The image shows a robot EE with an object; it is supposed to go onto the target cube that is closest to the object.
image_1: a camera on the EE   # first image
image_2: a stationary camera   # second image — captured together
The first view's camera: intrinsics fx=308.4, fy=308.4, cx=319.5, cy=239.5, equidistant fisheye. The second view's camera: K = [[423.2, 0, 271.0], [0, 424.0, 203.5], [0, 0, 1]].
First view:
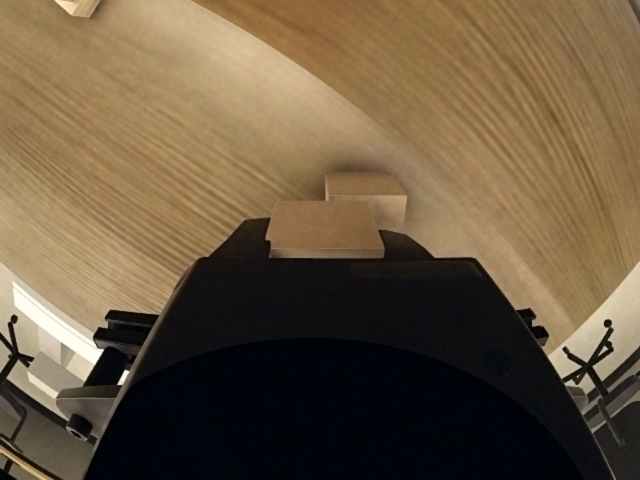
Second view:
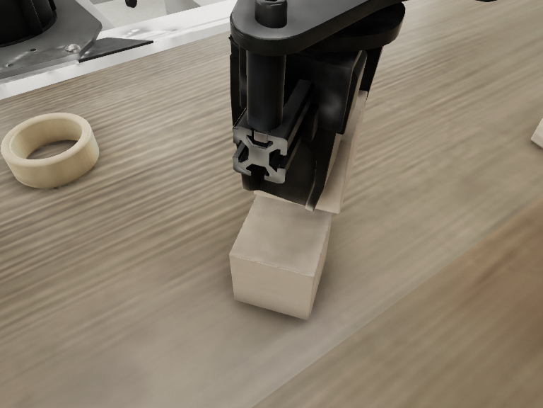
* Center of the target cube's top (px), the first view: (366, 231)
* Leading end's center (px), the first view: (321, 240)
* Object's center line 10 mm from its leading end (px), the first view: (321, 256)
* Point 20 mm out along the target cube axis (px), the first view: (376, 261)
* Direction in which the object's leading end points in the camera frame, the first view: [-0.01, -0.50, 0.86]
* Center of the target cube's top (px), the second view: (283, 231)
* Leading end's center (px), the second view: (306, 175)
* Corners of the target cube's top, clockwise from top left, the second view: (256, 193), (333, 211), (314, 277), (228, 254)
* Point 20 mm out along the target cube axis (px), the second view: (284, 189)
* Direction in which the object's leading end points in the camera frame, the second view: [0.00, 0.69, 0.72]
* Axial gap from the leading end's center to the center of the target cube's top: 12 mm
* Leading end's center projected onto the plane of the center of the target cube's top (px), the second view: (304, 199)
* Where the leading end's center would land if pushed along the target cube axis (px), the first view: (320, 224)

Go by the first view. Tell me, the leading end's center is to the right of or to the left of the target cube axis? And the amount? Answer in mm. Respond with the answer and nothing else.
Left, 16 mm

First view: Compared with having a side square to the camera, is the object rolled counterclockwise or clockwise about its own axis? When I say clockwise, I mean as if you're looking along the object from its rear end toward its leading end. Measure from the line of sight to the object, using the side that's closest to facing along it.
Clockwise

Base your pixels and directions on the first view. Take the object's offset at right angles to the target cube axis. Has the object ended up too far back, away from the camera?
No

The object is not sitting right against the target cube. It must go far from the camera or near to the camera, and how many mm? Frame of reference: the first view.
Far from the camera, by 6 mm.

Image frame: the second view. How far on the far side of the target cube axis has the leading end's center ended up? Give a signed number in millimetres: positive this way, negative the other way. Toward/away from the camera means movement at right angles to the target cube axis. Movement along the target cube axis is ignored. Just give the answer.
16

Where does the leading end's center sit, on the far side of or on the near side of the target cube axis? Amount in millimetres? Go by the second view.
Far side, 16 mm
